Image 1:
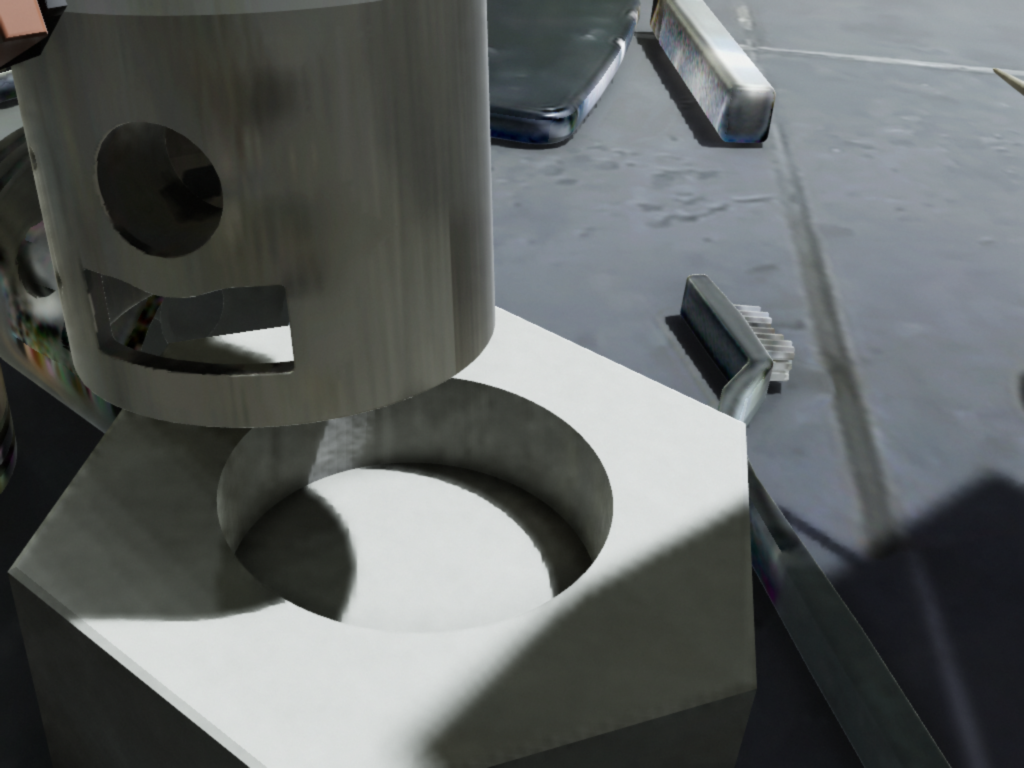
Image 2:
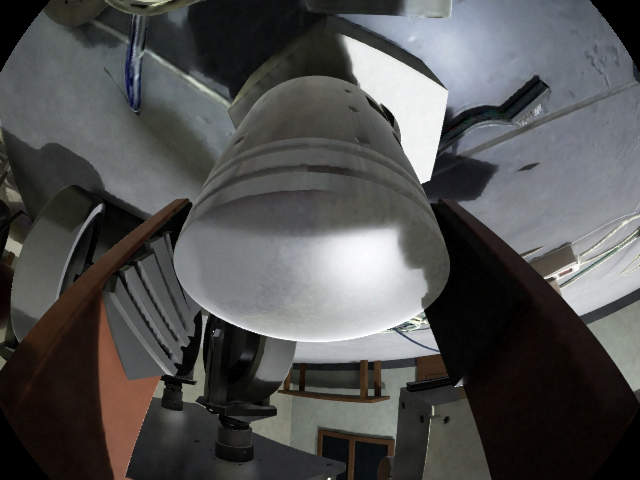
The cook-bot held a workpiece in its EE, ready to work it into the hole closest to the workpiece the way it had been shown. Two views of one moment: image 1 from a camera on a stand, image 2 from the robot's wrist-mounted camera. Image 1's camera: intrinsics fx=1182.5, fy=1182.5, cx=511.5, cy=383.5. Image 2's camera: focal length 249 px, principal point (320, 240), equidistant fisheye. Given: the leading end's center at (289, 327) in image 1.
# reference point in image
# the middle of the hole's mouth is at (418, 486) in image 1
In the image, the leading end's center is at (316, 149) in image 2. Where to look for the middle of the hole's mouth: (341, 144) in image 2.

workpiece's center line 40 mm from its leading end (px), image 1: (255, 30)
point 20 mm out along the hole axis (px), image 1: (422, 375)
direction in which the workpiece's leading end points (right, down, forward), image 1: [0.02, 0.89, 0.46]
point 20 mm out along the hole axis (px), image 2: (342, 172)
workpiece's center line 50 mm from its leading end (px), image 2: (311, 260)
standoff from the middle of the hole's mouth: 24.2 mm
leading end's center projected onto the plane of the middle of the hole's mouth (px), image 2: (318, 116)
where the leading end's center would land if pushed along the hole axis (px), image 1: (295, 463)
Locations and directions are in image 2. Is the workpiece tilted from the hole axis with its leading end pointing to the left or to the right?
left
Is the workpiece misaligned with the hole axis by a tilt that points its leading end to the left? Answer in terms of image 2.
yes
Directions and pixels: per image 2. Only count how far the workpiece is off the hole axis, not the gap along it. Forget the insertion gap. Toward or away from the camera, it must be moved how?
Away from the camera
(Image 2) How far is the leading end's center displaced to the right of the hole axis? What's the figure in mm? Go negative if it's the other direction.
-10.7
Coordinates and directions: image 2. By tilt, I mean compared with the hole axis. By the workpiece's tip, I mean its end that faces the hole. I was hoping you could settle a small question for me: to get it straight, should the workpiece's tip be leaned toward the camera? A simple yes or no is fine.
Yes
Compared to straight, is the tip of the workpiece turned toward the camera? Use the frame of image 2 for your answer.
No
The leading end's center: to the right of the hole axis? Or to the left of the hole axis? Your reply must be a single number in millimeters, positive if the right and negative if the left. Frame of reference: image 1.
-18.2
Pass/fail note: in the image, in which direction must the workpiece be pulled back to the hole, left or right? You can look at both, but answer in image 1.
Right
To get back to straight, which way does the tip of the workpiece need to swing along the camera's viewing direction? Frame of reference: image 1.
Away from the camera
